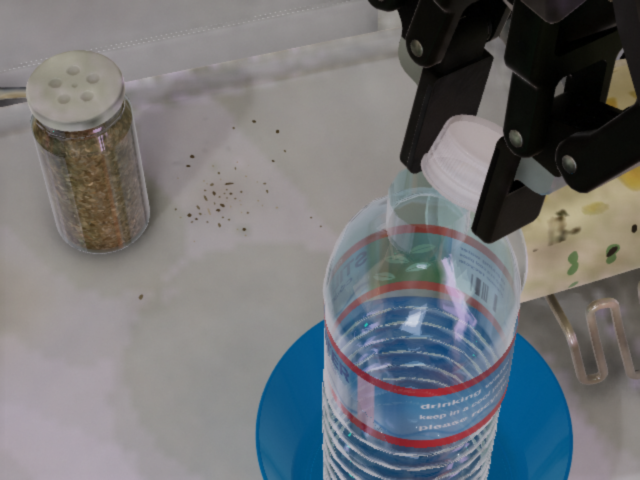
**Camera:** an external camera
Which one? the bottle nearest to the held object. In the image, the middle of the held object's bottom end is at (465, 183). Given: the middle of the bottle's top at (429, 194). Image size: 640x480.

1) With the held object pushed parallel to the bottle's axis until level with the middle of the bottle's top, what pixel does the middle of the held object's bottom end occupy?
(462, 212)

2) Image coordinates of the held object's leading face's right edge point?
(510, 203)

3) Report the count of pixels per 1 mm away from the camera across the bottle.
2.7

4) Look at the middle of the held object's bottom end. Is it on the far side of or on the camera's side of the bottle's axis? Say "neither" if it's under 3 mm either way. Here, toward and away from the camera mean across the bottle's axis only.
Camera's side

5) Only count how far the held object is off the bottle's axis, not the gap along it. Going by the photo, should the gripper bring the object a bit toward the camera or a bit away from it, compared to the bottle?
A bit away from the camera, 5.4 mm.

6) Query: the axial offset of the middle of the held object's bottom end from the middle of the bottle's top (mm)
14.1

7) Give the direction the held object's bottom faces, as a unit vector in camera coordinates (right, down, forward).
[-0.40, 0.75, 0.52]

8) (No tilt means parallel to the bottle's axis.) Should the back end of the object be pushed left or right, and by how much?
Left, 23°

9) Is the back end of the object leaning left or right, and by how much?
Right, 23°

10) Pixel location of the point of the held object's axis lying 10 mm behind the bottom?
(481, 155)

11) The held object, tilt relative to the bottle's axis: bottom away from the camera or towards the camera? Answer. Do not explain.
Towards
